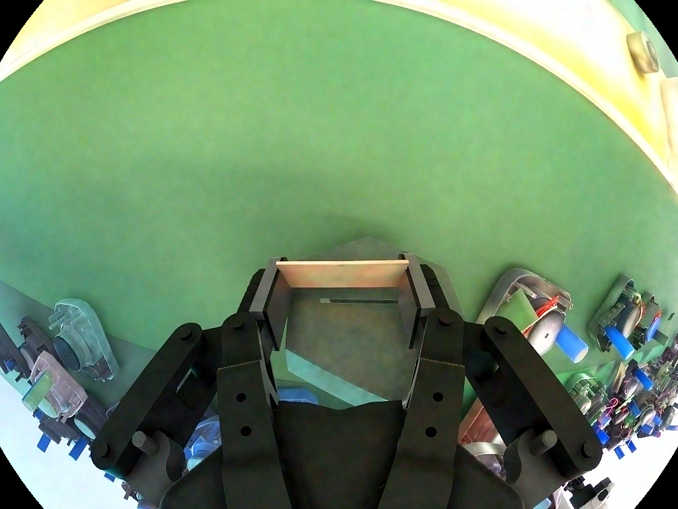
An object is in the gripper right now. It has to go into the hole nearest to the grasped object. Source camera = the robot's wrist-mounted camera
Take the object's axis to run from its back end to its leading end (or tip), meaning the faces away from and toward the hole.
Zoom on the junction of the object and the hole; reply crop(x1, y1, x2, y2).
crop(140, 90, 460, 410)
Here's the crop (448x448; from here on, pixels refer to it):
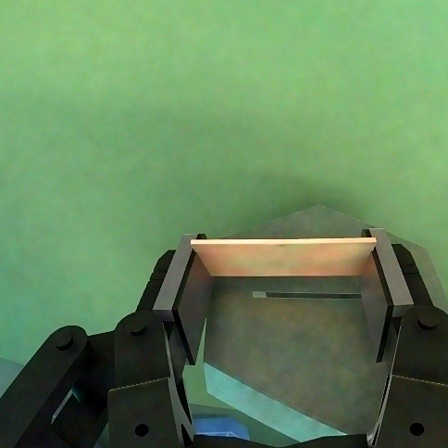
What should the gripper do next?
Tilt the object's back end 4.7° right and 22.5° away from the camera, pivoting on its leading end. Turn it 3.8° counterclockwise, as seen from its back end. Shift the object 20 mm right and 7 mm away from the camera. Then guide it straight in.
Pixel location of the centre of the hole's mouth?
x=338, y=296
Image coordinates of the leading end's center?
x=284, y=274
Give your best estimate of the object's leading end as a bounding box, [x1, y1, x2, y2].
[209, 271, 362, 277]
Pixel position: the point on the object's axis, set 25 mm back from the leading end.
x=278, y=242
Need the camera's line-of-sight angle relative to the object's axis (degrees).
20.7°
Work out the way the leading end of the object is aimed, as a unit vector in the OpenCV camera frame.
[0.08, 0.46, 0.89]
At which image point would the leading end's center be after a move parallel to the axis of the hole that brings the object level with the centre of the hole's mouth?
x=280, y=296
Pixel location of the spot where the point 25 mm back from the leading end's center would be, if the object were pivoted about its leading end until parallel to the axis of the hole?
x=295, y=217
